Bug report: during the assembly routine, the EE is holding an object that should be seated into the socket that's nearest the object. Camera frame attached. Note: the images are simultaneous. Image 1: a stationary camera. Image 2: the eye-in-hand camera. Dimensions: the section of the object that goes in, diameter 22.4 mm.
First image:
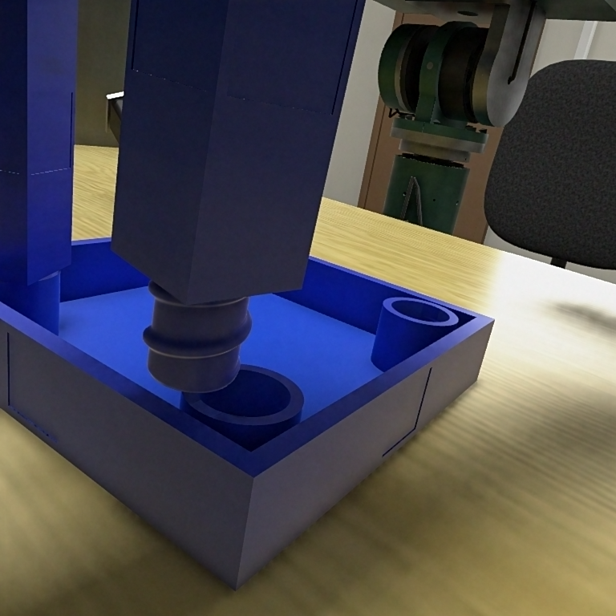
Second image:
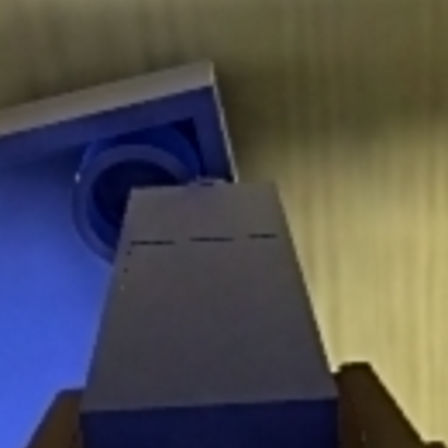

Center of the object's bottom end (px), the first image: [192, 370]
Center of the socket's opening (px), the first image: [243, 391]
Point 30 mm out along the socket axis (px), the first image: [259, 281]
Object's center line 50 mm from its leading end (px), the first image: [225, 152]
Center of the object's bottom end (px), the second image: [206, 219]
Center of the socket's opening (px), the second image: [136, 208]
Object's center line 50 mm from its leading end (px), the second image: [208, 295]
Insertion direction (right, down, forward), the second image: [-0.03, -0.47, 0.88]
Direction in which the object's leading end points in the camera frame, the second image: [-0.02, -0.41, 0.91]
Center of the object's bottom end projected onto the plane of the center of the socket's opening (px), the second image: [205, 205]
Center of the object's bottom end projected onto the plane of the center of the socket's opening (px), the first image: [188, 407]
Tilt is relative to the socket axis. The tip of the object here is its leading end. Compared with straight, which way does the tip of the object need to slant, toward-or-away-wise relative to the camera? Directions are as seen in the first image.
Toward the camera
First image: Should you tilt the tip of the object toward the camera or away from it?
toward
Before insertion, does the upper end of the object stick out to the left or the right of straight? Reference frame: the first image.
right
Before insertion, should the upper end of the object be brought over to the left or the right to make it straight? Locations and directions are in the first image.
left
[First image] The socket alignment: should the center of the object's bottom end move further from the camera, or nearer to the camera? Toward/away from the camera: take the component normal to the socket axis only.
Further
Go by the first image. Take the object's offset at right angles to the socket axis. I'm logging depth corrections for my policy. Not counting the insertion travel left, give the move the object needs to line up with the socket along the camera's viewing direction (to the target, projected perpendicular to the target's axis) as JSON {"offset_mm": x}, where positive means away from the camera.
{"offset_mm": 10}
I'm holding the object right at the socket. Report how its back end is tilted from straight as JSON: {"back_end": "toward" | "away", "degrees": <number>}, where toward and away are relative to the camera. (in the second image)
{"back_end": "toward", "degrees": 3.4}
